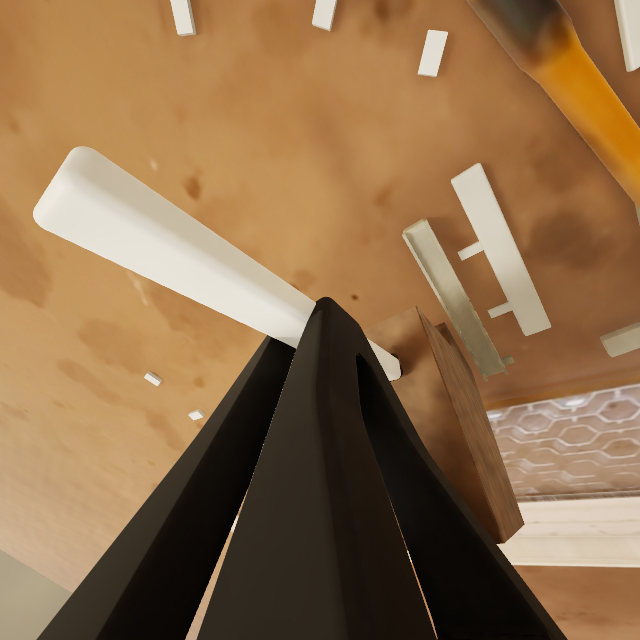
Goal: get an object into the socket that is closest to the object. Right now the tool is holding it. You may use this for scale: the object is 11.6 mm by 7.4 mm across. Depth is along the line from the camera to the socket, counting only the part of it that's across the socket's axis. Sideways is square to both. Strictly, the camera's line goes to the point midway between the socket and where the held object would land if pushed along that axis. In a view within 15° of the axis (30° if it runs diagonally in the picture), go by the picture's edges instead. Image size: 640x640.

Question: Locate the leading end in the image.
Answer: (385, 372)

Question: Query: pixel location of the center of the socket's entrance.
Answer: (382, 370)

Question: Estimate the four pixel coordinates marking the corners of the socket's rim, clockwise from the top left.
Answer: (362, 364), (397, 351), (404, 376), (368, 389)

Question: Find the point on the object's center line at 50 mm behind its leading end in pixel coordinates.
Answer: (286, 315)

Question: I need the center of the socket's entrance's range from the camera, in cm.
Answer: 10.8 cm

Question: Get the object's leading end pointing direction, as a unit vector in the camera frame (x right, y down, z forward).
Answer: [0.59, 0.38, 0.71]

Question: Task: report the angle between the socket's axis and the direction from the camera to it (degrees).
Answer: 30 degrees

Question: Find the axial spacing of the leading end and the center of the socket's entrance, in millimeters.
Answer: 1 mm

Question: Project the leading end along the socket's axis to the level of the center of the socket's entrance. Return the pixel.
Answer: (387, 373)

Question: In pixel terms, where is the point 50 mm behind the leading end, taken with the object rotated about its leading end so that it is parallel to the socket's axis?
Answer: (287, 312)

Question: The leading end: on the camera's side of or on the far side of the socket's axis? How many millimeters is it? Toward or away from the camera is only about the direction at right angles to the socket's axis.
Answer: Camera's side, 2 mm

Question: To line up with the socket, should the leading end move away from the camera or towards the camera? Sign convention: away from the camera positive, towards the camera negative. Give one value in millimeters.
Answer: 2

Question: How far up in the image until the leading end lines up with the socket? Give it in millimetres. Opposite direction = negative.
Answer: 0

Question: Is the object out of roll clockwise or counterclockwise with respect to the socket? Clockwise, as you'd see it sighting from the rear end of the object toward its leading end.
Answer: Clockwise

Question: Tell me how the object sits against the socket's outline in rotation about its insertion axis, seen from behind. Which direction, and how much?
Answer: Clockwise, 6 degrees

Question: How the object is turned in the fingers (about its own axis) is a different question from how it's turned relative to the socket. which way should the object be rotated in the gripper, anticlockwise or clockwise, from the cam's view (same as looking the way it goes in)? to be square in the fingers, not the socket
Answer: anticlockwise

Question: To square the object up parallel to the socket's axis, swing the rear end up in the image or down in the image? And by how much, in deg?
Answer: Up, 1 degree

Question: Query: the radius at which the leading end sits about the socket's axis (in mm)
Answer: 2 mm
